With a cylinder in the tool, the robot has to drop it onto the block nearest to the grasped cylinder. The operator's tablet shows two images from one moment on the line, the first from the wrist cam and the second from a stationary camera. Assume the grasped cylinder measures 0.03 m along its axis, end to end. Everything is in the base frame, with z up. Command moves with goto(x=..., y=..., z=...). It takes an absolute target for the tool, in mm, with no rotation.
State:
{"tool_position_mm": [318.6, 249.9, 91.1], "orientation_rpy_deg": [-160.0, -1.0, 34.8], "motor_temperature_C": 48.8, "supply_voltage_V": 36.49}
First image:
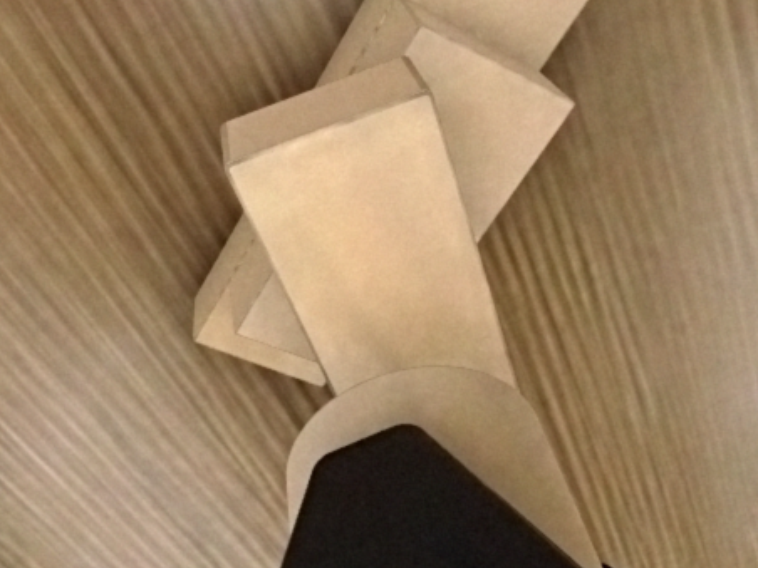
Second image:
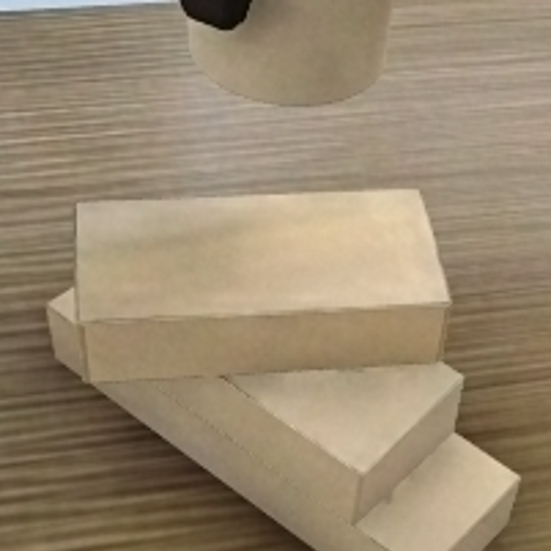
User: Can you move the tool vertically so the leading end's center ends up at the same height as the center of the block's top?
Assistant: goto(x=318.6, y=249.9, z=55.6)
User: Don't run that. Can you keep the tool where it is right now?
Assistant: goto(x=318.6, y=249.9, z=91.1)
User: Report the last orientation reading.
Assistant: [-160.0, -1.0, 34.8]
